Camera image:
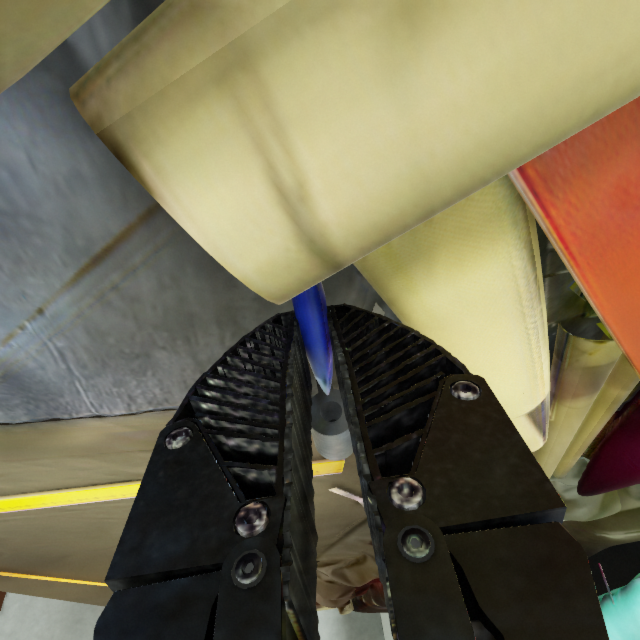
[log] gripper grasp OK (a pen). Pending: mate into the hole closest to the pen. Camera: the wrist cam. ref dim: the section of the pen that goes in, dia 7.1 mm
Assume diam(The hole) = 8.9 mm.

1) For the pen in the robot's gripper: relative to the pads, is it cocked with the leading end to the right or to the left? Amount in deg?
left, 1°

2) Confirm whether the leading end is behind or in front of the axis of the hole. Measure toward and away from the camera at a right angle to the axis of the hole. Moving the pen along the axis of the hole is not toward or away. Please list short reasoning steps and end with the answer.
Leading end at (327, 393), hole at (331, 411)
Gap along the axis ≈ 4.2 mm
Pushed straight in, it lands at (328, 398)
Its miss has a component of 13.2 px away from the viewer
Scale that way ≈ 2.28 px/mm
Offset = 13.2 / 2.28 = 5.8 mm
So: behind

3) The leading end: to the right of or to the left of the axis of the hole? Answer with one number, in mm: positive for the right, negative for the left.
-0.1

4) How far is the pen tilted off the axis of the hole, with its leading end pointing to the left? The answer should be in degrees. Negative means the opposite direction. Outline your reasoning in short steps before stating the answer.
Leading end at (327, 393)
50 mm back along its center line: (313, 319)
If it were straight, that would be at (313, 316)
The difference has a component of 1.0 px to the left
At about 3.38 px/mm, that's 1.0 / 3.38 = 0.3 mm
Its back end leans asin(0.3 / 50) = 0° that way
So: 0

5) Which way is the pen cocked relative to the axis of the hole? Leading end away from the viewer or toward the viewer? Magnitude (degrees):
away, 1°

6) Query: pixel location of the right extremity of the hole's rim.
(341, 409)

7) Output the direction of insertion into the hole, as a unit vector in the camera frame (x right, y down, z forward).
[0.10, 0.61, 0.78]

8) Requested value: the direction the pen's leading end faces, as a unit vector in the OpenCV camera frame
[0.10, 0.60, 0.79]

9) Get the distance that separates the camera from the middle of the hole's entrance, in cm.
15.4 cm

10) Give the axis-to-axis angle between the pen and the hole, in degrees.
1°
